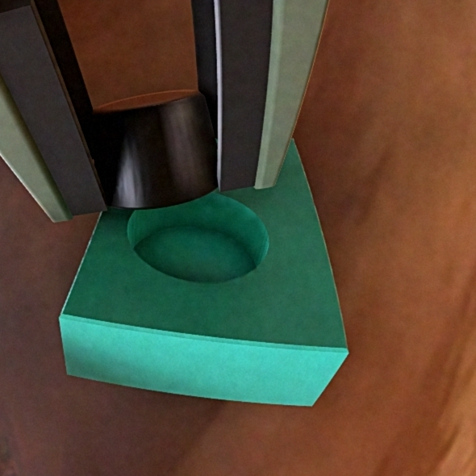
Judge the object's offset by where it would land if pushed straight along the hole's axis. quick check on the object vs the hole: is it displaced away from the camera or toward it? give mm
away from the camera, 5.9 mm
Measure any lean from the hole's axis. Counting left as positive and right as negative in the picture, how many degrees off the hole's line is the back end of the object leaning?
13°
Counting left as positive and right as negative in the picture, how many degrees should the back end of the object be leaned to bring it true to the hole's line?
-13°
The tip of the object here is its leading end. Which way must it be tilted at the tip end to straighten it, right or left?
left
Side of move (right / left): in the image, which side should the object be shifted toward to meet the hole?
Right
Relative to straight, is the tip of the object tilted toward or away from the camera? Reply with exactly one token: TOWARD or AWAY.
TOWARD
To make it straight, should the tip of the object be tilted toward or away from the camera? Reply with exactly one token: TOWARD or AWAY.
AWAY
